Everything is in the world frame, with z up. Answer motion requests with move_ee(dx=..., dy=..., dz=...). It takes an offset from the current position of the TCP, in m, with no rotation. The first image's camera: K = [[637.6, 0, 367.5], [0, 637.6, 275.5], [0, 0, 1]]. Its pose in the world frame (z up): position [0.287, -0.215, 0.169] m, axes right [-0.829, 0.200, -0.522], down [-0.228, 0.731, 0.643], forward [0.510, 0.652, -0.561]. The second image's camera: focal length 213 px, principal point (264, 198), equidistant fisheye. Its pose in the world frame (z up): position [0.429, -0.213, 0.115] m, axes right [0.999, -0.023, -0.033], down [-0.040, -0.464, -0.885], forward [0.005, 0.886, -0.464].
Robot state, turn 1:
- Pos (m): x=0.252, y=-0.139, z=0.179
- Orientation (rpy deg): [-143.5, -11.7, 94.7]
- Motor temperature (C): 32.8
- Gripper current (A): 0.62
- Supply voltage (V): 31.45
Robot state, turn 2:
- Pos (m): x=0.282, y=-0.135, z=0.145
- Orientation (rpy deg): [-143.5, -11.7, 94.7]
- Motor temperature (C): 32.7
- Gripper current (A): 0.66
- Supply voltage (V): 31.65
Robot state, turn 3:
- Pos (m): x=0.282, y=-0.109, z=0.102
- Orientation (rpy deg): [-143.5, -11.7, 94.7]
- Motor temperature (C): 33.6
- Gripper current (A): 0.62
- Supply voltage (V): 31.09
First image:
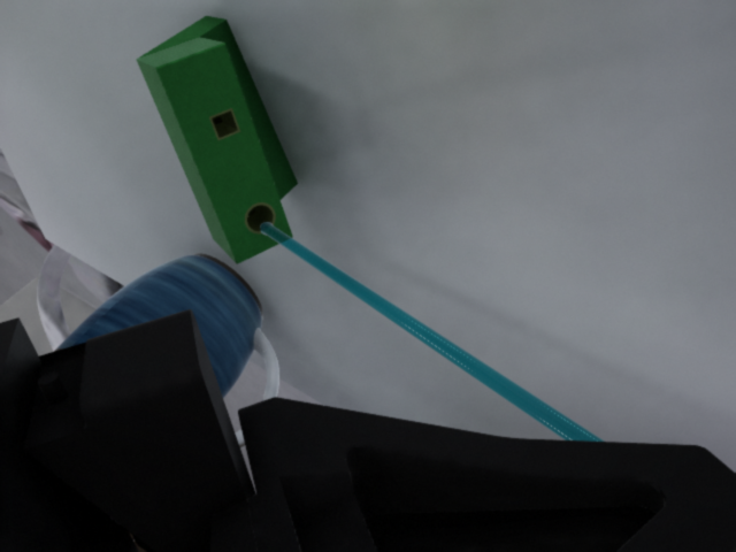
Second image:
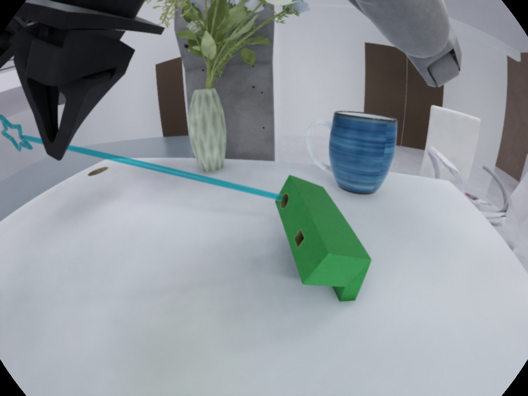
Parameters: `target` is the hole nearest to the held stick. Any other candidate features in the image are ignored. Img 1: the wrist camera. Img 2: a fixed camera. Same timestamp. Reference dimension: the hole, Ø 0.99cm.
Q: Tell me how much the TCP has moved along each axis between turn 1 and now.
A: x=0.030, y=0.030, z=-0.077
